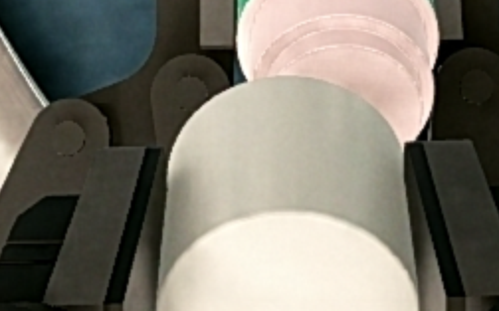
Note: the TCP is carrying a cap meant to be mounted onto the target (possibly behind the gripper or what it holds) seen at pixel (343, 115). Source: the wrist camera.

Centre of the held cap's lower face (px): (287, 178)
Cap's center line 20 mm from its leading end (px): (287, 296)
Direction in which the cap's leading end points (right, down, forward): [-0.01, -0.37, 0.93]
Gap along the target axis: 1.28 cm
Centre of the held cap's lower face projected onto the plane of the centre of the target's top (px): (285, 111)
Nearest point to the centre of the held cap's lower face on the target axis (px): (349, 181)
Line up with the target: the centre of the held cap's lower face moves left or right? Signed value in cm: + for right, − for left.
+0.68
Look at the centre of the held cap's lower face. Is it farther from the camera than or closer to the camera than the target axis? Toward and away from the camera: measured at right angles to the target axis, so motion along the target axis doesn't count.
Closer
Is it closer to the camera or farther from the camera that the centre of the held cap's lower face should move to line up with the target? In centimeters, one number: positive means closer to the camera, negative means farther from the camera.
-0.09
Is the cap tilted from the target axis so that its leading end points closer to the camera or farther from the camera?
Farther
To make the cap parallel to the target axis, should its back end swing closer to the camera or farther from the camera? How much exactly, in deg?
Farther, 2°
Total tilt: 2°
